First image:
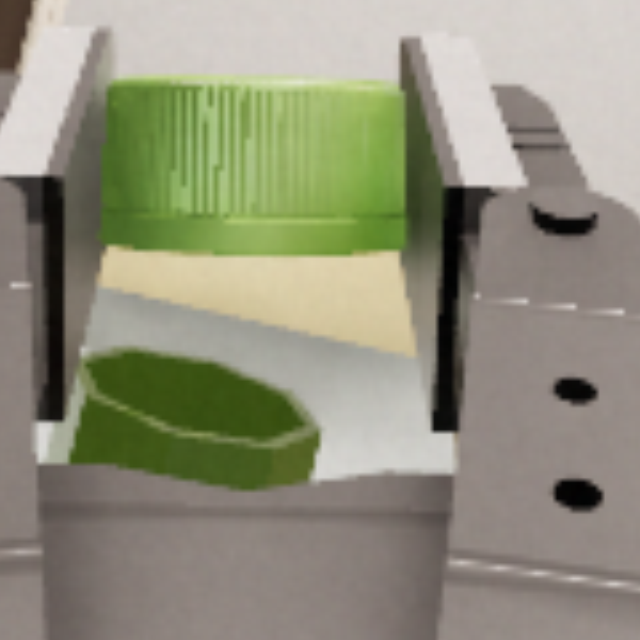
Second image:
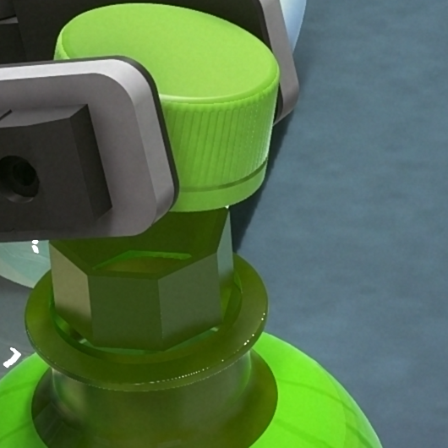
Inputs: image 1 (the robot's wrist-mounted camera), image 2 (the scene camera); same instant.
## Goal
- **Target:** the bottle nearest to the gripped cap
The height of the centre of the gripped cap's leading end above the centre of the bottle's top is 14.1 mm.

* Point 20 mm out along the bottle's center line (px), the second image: (127, 104)
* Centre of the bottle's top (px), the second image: (138, 226)
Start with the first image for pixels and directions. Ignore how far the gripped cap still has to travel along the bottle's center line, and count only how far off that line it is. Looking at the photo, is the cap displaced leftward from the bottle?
No
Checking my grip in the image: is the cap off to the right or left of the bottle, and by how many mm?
Right, 1.9 mm
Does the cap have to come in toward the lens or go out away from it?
in
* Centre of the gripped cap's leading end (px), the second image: (152, 156)
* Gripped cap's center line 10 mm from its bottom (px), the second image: (163, 89)
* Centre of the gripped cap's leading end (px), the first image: (252, 243)
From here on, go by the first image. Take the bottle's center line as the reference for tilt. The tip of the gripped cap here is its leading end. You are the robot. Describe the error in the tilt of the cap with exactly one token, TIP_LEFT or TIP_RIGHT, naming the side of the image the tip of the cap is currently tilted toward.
TIP_RIGHT
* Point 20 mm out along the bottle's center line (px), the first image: (246, 186)
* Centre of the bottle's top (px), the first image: (195, 393)
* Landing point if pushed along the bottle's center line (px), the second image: (159, 241)
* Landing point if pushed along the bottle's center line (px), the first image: (218, 385)
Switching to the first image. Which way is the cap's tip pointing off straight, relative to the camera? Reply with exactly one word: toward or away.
toward
